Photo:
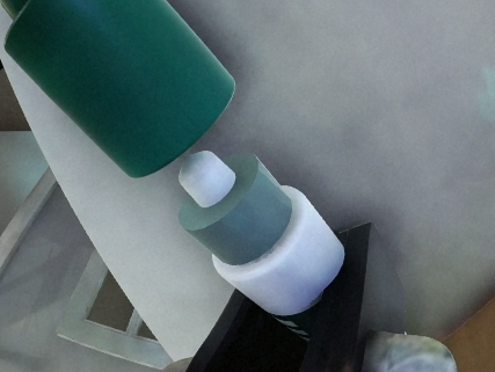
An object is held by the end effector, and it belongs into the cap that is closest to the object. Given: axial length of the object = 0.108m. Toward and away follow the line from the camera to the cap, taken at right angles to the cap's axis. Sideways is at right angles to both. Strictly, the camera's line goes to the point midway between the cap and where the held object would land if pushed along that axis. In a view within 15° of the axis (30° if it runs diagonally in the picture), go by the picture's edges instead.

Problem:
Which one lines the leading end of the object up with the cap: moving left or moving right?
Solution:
Right
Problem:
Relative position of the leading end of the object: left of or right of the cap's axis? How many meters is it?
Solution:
0.0023 m left
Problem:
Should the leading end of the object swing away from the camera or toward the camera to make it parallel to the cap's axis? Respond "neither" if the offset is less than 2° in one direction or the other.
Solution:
neither
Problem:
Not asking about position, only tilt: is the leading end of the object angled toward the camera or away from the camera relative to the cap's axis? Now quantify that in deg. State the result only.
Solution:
1° away
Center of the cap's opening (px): (179, 126)
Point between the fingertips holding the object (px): (330, 274)
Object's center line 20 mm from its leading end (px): (268, 241)
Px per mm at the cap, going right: 7.7
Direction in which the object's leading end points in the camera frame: [-0.62, -0.65, -0.45]
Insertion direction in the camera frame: [-0.61, -0.64, -0.47]
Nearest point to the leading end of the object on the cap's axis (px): (196, 143)
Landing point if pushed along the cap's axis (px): (168, 139)
